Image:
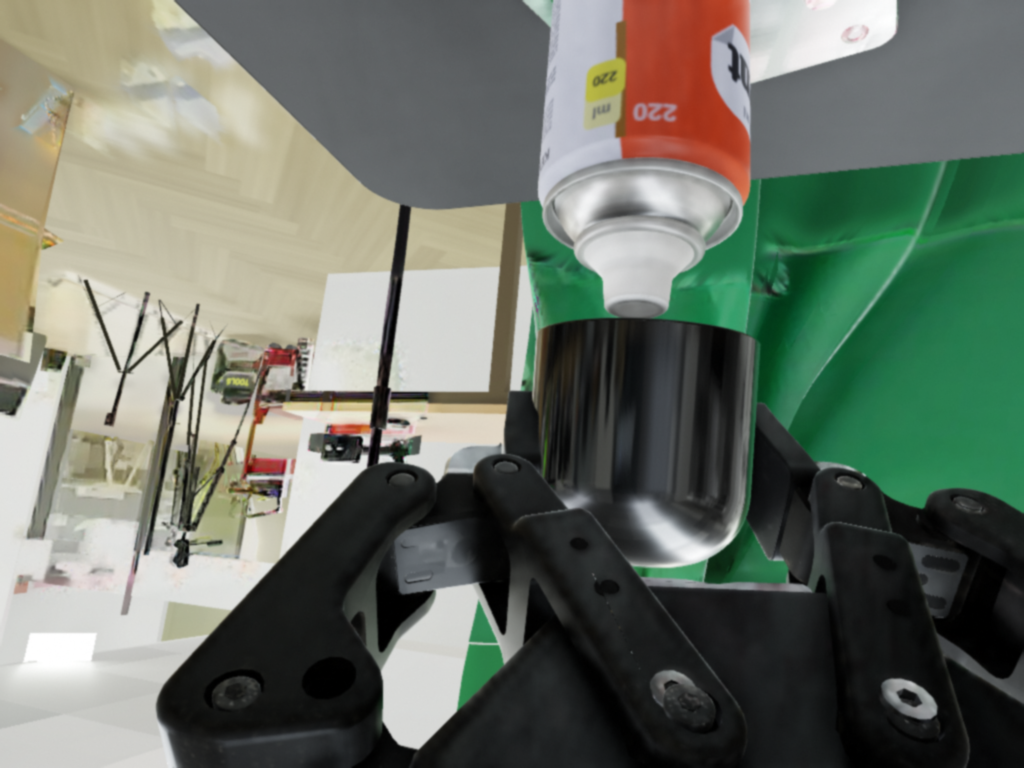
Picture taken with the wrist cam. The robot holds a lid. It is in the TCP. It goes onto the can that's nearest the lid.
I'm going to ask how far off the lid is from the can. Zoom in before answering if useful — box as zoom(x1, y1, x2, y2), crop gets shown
zoom(490, 200, 840, 550)
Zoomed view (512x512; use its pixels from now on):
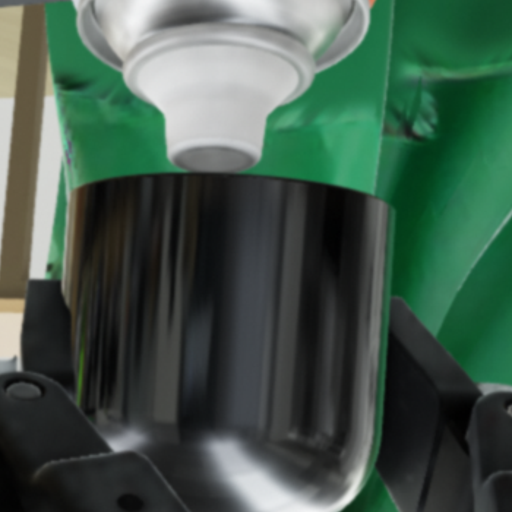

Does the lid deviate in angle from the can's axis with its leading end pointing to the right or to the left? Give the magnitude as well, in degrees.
right, 1°

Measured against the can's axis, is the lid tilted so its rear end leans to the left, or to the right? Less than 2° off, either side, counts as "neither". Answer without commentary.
neither

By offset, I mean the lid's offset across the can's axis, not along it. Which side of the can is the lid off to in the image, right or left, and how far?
Right, 2 mm

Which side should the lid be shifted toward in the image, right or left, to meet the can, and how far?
Left, 2 mm

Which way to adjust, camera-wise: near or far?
Near.

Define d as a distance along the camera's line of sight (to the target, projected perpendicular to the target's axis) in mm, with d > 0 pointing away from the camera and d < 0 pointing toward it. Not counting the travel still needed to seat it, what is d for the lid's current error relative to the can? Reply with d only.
2

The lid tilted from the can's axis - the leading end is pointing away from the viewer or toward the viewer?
toward
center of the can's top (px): (213, 161)
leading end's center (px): (226, 207)
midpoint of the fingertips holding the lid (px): (202, 327)
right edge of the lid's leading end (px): (393, 216)
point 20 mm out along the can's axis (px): (208, 276)
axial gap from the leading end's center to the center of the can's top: 8 mm
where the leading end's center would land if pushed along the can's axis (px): (227, 165)
